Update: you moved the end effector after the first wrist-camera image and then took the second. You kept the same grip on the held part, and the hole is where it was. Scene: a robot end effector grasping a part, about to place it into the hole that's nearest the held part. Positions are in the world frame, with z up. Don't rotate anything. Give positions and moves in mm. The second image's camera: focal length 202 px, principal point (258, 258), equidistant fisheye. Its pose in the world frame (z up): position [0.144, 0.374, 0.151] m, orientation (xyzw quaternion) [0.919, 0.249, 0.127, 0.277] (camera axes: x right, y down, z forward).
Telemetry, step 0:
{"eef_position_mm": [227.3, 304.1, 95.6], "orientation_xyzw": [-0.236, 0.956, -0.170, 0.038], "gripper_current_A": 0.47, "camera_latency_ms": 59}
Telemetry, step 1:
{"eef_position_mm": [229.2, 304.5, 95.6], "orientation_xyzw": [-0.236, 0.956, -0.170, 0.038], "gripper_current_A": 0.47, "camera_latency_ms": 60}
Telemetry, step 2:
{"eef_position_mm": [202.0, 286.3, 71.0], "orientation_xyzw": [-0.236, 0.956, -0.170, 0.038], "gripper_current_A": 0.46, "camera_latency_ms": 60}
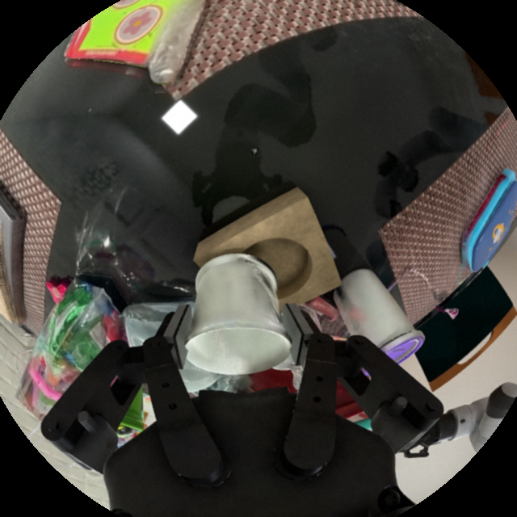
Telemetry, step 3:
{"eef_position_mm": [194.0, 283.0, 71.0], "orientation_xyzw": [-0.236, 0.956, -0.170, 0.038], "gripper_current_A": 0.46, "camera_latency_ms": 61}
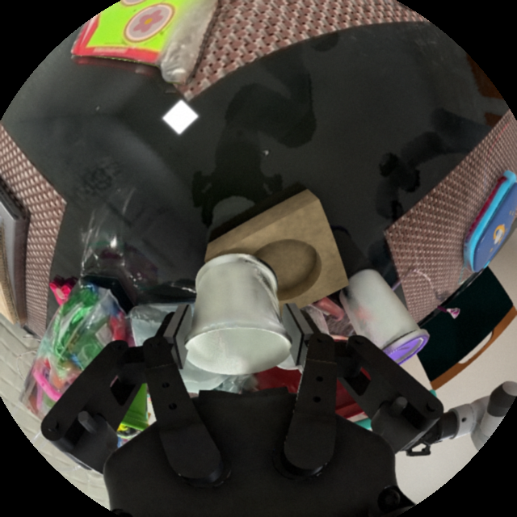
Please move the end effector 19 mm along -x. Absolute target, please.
[175.0, 283.0, 71.0]

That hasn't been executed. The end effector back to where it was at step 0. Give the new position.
[227.3, 304.1, 95.6]
